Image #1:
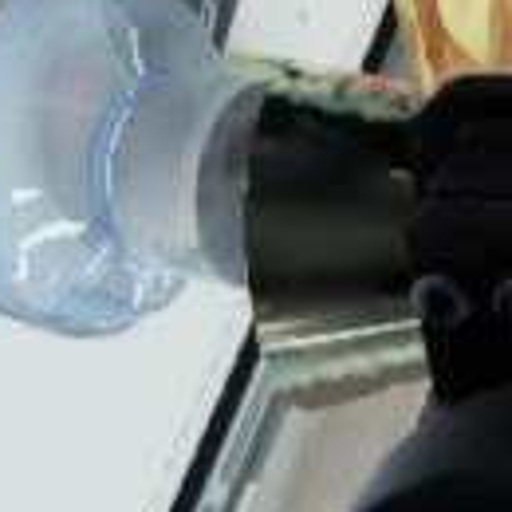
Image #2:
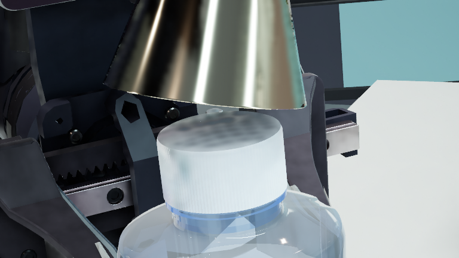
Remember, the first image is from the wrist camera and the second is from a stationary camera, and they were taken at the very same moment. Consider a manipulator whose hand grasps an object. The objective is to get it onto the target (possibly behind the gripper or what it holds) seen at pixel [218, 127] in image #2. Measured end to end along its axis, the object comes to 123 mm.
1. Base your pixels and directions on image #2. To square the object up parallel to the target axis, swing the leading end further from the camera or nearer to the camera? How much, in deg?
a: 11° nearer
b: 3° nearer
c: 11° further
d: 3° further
c
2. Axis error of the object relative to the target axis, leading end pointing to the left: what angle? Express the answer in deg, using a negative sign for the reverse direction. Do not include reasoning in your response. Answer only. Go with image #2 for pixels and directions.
12
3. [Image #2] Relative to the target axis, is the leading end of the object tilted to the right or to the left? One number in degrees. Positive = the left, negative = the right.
12
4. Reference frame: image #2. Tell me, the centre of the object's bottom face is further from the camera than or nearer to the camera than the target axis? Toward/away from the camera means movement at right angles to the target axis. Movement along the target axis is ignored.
nearer
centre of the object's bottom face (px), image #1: x=313, y=235
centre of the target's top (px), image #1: x=265, y=185
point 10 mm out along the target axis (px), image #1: x=319, y=194
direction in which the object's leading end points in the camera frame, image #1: [-0.94, 0.09, 0.32]
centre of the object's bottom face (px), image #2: x=205, y=93
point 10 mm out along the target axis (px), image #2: x=215, y=91
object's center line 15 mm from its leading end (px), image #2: x=211, y=35
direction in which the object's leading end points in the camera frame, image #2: [-0.11, 0.98, 0.13]
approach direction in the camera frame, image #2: [0.09, 0.95, 0.31]
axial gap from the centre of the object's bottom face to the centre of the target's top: 11.6 mm
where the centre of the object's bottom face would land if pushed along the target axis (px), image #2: x=209, y=136
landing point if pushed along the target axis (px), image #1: x=249, y=223
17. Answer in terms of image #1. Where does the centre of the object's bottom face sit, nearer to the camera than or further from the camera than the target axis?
nearer
